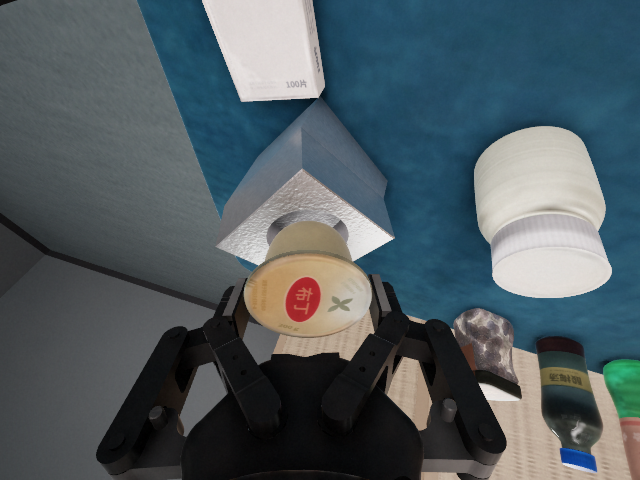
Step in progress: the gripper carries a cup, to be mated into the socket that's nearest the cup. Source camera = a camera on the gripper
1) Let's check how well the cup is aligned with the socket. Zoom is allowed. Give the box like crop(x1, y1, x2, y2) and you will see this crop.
crop(190, 160, 370, 340)
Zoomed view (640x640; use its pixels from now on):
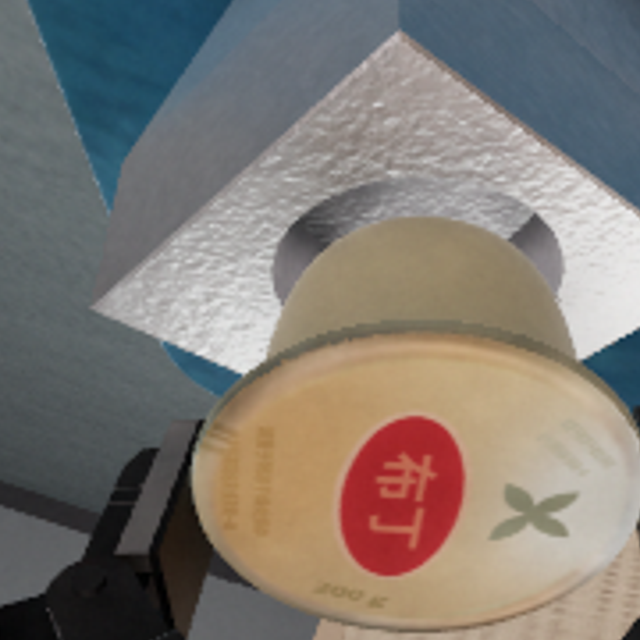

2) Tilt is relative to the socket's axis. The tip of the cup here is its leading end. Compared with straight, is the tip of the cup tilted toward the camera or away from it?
The tip is tilted 14° away from the camera.

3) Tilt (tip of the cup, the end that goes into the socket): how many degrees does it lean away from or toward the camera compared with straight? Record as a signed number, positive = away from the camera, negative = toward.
14°

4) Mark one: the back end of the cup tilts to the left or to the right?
left

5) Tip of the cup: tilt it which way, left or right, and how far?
2° to the left

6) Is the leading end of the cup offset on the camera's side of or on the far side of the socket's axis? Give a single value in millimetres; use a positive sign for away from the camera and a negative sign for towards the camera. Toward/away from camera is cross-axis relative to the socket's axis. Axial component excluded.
0
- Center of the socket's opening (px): (419, 279)
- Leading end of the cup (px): (422, 317)
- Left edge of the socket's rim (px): (272, 285)
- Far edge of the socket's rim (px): (422, 361)
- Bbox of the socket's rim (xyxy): [271, 176, 563, 361]
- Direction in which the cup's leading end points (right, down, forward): [-0.03, -0.61, 0.79]
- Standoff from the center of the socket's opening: 10 mm
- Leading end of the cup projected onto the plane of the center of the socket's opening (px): (421, 280)
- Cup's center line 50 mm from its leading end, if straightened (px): (431, 541)
